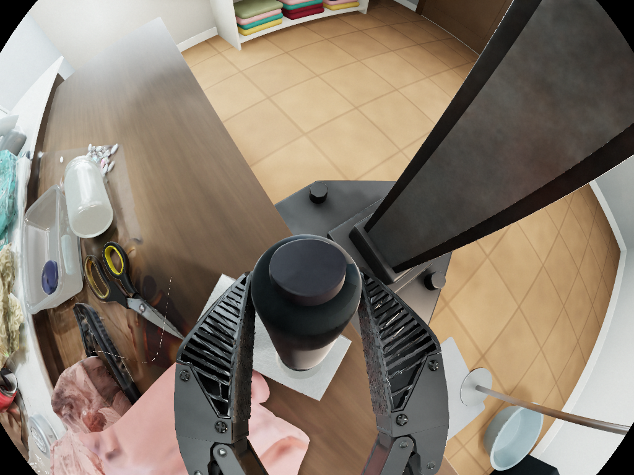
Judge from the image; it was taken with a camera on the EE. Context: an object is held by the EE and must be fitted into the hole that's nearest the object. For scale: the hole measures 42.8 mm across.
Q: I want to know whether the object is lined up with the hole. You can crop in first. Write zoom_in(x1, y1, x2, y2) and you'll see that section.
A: zoom_in(70, 155, 390, 475)
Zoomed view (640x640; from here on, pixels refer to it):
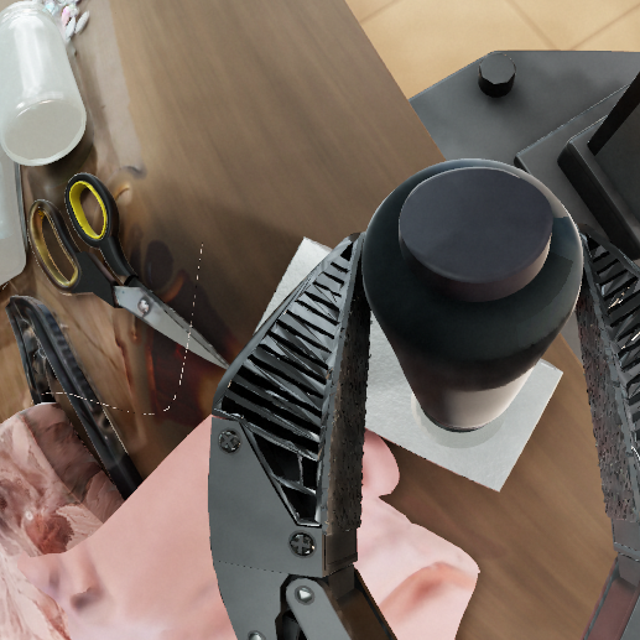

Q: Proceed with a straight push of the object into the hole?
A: No. Tilt the object's tail end 24 deg down in the image, pivoting on its leading end. Move the object 2.0 mm left and 8.9 mm down in the image. Then guide it straight in.
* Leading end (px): (463, 388)
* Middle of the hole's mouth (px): (459, 403)
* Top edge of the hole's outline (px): (459, 356)
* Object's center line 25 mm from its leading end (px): (464, 372)

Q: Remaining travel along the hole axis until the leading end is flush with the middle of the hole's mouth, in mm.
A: Hard to tell from nearly end-on: about 0 to 19 mm. A look from the side would settle it.
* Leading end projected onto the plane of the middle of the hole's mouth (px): (463, 384)
